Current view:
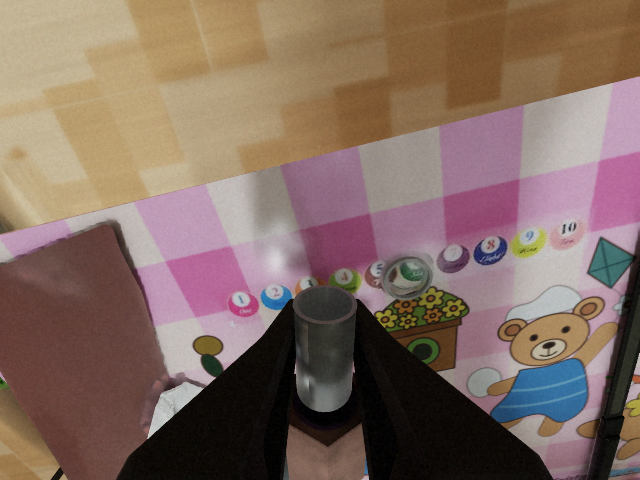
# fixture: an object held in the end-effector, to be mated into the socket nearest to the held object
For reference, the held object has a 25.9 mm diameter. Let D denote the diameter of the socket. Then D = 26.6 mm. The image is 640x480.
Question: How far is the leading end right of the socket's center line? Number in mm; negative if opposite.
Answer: -0.4

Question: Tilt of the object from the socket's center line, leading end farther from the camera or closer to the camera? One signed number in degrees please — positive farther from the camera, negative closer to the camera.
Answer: -1

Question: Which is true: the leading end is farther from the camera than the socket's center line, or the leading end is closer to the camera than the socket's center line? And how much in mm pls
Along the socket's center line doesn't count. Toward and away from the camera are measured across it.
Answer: Farther, 3.1 mm

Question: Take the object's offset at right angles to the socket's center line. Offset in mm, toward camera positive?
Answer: -3.1 mm

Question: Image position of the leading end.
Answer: (324, 384)

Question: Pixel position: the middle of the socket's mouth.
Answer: (325, 396)

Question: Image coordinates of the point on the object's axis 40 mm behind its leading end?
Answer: (324, 316)

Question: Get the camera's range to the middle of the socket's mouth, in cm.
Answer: 14.2 cm

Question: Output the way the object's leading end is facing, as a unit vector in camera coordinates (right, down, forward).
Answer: [0.00, 0.92, 0.38]

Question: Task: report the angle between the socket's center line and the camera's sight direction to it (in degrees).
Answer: 36 degrees

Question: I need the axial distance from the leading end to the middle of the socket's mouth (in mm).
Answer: 3.4 mm

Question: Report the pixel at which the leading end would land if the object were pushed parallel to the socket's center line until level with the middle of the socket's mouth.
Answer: (324, 389)

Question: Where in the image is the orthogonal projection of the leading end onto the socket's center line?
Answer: (325, 390)
